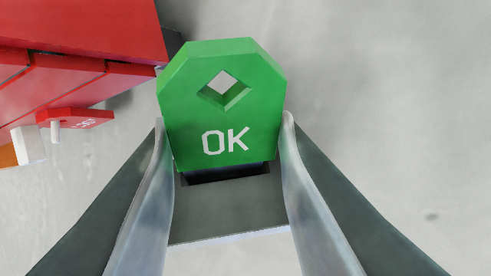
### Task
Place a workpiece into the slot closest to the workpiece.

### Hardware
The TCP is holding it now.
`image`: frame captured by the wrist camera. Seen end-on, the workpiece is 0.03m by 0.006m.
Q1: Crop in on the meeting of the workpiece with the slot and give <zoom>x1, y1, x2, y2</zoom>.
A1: <zoom>110, 0, 320, 210</zoom>
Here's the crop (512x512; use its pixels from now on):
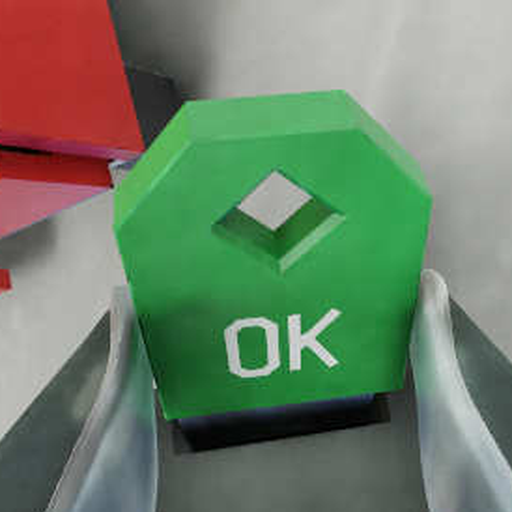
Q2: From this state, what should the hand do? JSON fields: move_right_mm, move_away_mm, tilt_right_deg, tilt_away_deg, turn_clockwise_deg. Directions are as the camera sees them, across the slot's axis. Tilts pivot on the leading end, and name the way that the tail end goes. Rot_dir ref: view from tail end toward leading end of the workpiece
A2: {"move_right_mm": -0.4, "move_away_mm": -0.1, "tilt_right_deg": 1, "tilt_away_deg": -17, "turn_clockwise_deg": -1}
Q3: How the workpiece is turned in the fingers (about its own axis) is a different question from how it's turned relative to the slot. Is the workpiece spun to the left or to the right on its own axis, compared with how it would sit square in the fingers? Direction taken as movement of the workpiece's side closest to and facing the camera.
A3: Right
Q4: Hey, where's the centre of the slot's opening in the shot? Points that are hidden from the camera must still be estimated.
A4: x=281, y=414
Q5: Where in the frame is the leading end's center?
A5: x=283, y=386
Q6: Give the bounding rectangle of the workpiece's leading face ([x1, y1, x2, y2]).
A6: [164, 354, 403, 421]
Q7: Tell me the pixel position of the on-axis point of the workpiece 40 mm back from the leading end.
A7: x=269, y=112
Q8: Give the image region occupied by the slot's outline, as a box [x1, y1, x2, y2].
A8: [169, 376, 392, 456]
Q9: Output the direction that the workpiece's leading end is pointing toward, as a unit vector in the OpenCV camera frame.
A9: [-0.02, 0.64, 0.77]
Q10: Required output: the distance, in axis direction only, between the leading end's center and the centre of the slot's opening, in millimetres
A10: 12.2 mm
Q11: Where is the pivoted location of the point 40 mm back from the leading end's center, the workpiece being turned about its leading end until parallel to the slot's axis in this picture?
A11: x=281, y=221
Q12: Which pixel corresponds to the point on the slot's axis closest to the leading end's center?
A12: x=280, y=387
